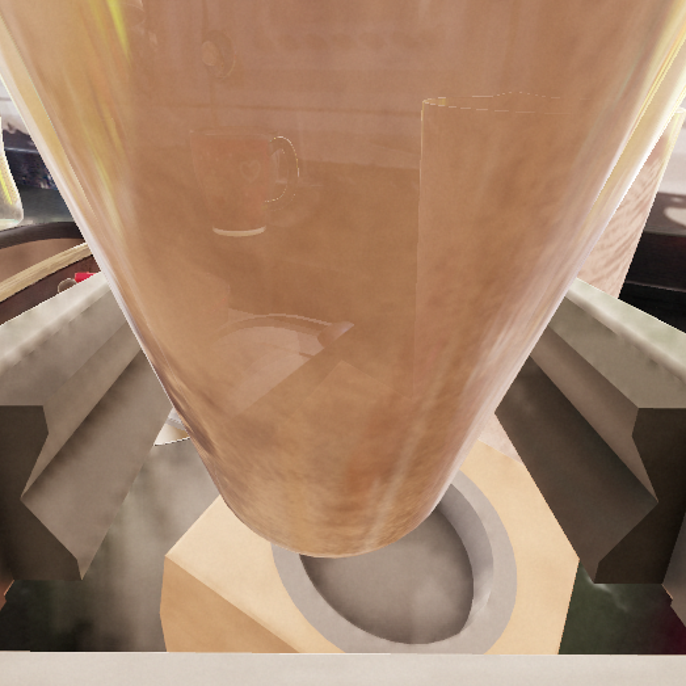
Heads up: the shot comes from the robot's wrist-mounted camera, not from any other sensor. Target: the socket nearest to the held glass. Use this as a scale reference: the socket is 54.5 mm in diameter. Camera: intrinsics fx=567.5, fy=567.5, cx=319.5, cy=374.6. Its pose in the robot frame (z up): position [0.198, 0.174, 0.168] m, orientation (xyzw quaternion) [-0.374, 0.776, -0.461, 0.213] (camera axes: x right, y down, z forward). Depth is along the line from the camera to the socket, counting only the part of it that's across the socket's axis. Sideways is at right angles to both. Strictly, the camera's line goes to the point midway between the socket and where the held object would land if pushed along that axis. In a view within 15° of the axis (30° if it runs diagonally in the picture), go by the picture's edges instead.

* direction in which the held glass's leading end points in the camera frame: [0.00, 0.59, 0.81]
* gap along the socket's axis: 33.7 mm
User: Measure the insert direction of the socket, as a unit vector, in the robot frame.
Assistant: [0.35, 0.00, -0.94]
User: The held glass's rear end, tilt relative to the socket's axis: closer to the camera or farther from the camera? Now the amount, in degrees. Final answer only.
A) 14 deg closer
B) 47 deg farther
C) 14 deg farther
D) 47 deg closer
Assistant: A
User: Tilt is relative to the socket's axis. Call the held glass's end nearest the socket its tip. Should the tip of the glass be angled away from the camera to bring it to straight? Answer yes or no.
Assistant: no
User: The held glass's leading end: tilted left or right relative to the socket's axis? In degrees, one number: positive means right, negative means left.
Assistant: 8
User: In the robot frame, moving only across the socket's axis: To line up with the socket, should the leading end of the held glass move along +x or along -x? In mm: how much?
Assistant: 15.2 mm -x
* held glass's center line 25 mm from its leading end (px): (332, 375)
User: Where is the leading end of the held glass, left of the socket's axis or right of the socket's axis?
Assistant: left
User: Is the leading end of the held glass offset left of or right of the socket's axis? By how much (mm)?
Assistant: 23.8 mm left
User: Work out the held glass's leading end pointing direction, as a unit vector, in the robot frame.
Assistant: [0.32, -0.28, -0.91]
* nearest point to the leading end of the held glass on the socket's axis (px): (444, 462)
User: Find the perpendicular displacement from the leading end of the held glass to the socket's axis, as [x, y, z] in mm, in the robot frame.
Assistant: [-15.2, -20.7, -5.6]
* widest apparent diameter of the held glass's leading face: 235 px
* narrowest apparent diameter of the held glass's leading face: 208 px
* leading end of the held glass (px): (330, 443)
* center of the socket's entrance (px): (396, 536)
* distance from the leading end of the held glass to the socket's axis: 26.3 mm
